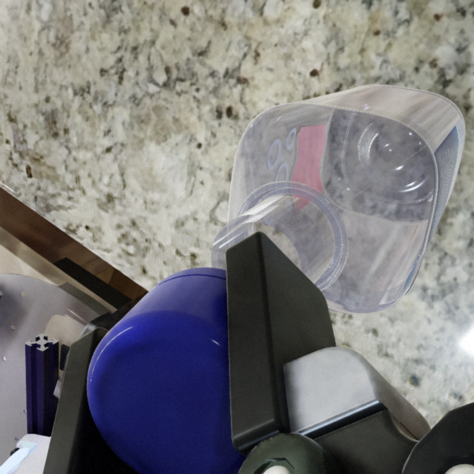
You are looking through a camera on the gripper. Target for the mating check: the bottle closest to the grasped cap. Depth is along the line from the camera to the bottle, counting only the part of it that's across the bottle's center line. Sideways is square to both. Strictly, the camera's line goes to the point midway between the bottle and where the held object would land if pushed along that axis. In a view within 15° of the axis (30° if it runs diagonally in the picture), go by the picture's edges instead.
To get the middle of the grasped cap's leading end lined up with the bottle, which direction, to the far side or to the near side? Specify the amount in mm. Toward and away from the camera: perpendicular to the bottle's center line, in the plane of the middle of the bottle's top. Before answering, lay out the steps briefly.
Leading end at [213, 346], bottle at [258, 266]
Gap along the axis ≈ 32.6 mm
Pushed straight on, it lands at [276, 283]
Its miss has a component of 1.8 px to the near side
Scale that way ≈ 3.65 px/mm
Offset = 1.8 / 3.65 = 0.5 mm
So: 0.5 mm to the far side
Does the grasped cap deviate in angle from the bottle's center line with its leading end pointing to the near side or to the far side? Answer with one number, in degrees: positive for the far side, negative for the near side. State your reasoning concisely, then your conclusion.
If it were straight, the grasped cap would be seen about 39° from end-on
It's seen about 32° from end-on
Its tail end leans 39 - 32 = 7° to the near side, so its leading end points to the far side
So: +7
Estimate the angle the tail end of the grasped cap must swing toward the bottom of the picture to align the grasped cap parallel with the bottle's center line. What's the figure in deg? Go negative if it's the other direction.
-7
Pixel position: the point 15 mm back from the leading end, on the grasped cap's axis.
[186, 388]
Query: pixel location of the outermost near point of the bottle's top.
[293, 232]
